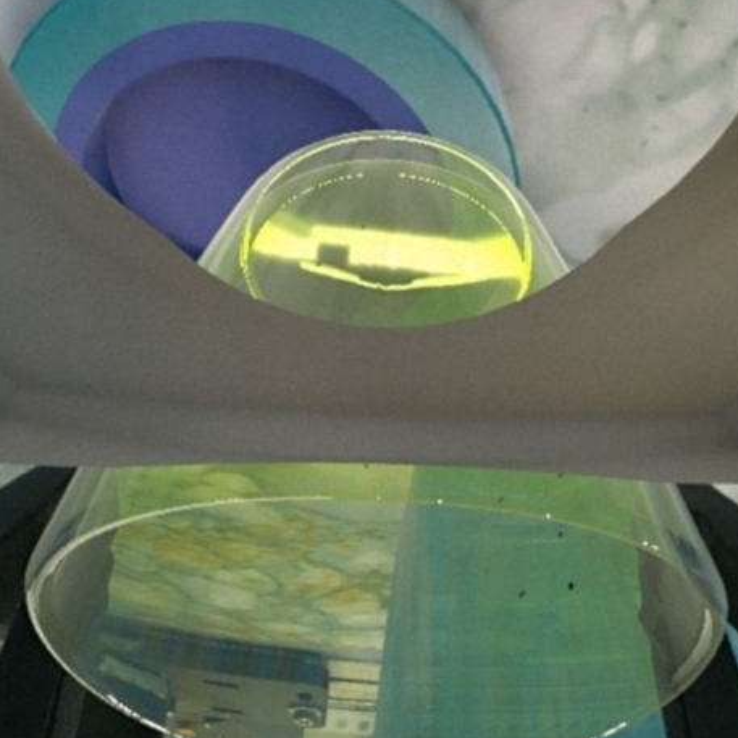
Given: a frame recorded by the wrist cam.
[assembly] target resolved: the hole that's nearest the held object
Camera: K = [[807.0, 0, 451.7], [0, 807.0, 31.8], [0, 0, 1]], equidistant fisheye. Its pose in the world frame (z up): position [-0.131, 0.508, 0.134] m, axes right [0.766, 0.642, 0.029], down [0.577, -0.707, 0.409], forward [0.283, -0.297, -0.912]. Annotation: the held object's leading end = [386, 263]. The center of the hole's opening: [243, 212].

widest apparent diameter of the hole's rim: 344 px
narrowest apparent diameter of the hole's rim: 267 px
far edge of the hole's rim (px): [231, 330]
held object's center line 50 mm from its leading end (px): [376, 486]
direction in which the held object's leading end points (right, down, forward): [-0.04, -0.34, 0.94]
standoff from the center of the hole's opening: 4.4 mm
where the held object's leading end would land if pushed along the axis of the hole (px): [387, 248]
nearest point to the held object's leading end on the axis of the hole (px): [239, 227]

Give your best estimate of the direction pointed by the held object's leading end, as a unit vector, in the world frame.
[0.04, -0.07, -1.00]

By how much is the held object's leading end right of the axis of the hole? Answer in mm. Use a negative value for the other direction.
26.6

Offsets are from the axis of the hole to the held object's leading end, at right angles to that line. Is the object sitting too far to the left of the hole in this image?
No

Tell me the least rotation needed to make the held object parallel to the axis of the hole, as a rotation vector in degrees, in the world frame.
[4, 2, 0]

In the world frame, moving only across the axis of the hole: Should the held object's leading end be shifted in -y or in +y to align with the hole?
-y

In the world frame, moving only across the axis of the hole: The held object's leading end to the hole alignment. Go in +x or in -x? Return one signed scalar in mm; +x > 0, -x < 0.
-24.6

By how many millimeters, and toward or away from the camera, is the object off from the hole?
1.9 mm away from the camera.

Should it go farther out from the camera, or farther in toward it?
Farther in toward the camera, 1.9 mm.

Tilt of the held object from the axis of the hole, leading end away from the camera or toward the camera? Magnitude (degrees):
away, 4°

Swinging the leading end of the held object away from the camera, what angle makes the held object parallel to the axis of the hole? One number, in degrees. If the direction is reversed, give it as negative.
-4
